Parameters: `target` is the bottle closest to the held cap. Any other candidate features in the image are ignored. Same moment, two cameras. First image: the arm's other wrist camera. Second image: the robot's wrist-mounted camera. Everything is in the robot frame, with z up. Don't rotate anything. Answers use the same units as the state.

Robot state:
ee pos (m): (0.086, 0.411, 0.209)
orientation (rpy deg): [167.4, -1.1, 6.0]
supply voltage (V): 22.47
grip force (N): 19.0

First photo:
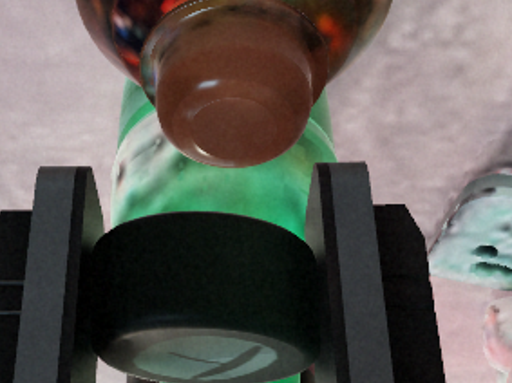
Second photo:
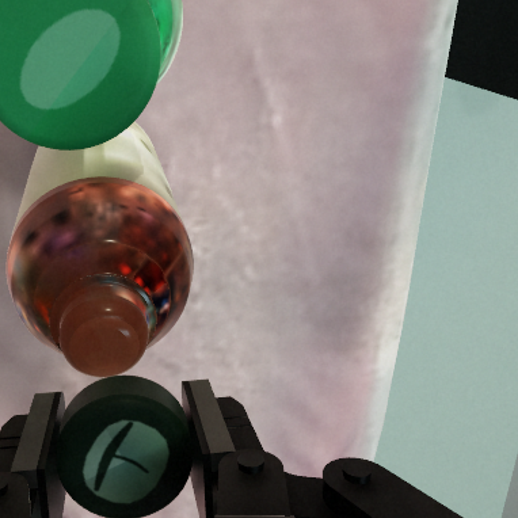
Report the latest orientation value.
[167.4, -1.1, 6.0]
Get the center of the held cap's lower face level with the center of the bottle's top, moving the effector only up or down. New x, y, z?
(0.086, 0.411, 0.180)
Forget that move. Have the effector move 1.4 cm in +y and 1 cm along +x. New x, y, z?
(0.096, 0.425, 0.209)
